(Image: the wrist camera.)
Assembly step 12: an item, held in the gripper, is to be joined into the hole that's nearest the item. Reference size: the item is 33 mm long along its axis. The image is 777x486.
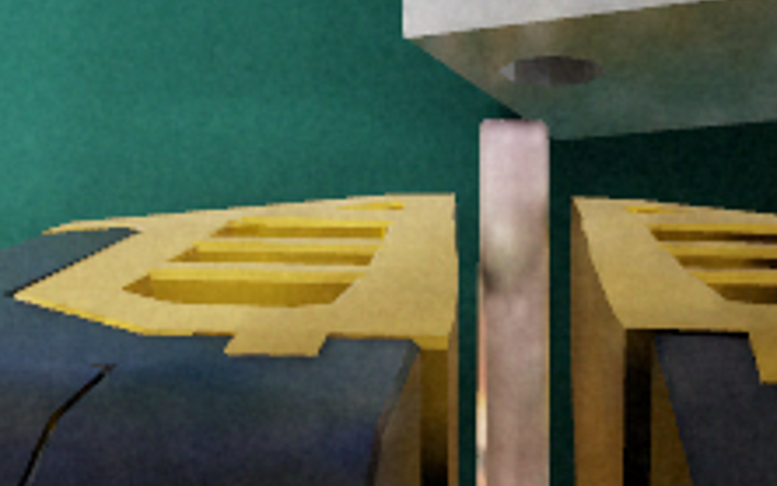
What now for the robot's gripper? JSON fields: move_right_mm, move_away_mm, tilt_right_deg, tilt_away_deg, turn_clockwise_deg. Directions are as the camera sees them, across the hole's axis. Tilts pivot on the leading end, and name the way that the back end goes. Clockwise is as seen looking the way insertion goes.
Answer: {"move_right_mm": 3.3, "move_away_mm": -2.4, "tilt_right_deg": 1, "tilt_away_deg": -15, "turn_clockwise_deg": 0}

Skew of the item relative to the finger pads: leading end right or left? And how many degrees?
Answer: 0°
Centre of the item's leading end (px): (513, 120)
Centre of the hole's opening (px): (552, 71)
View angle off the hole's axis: 73°
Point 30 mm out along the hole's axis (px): (563, 476)
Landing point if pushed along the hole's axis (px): (513, 80)
